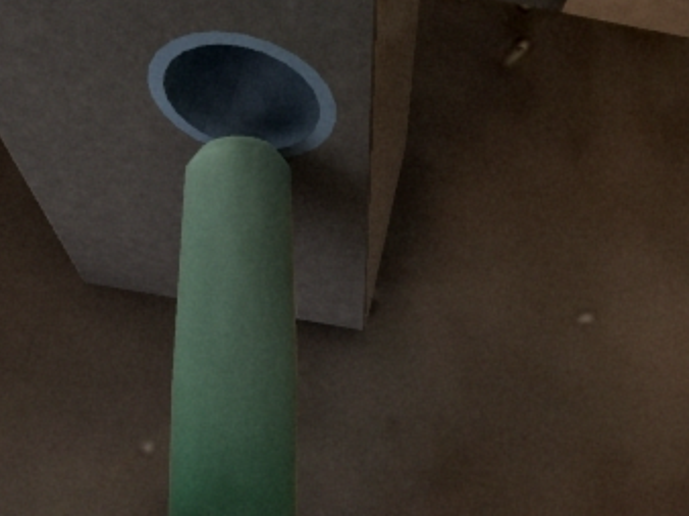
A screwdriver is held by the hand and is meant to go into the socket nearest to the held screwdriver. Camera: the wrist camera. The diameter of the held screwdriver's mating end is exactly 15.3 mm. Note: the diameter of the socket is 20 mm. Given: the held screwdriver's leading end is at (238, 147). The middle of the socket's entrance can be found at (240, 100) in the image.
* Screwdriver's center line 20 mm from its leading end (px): (235, 290)
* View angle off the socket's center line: 54.9°
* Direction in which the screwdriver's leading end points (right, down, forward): [0.02, -0.98, 0.18]
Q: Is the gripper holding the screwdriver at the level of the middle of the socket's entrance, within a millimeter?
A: Yes
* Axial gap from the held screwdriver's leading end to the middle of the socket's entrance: 0.9 mm
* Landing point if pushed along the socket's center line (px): (240, 141)
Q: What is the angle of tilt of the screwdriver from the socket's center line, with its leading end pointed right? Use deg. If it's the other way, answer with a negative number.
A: -13.7
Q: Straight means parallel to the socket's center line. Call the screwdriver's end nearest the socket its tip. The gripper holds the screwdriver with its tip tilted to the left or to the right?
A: The tip is tilted to the left.
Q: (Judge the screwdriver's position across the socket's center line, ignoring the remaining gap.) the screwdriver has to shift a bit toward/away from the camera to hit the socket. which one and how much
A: toward, 8.7 mm
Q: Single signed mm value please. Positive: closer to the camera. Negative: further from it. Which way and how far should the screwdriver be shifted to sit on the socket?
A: 8.7
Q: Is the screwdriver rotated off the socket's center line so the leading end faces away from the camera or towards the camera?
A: Towards
